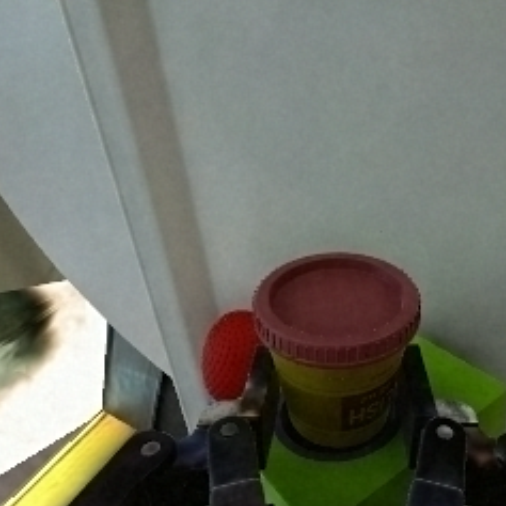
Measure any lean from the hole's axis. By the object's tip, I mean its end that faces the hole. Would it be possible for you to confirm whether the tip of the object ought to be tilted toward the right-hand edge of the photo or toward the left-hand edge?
It ought to be tilted toward the right-hand edge.
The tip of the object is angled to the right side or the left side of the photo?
It is angled to the left side.
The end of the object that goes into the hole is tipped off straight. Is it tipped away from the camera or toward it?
away
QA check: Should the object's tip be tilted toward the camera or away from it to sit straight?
The tip should be tilted 5° toward the camera.
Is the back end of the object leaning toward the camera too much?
Yes
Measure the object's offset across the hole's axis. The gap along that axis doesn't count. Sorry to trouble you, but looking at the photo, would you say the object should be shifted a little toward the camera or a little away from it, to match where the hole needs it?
away
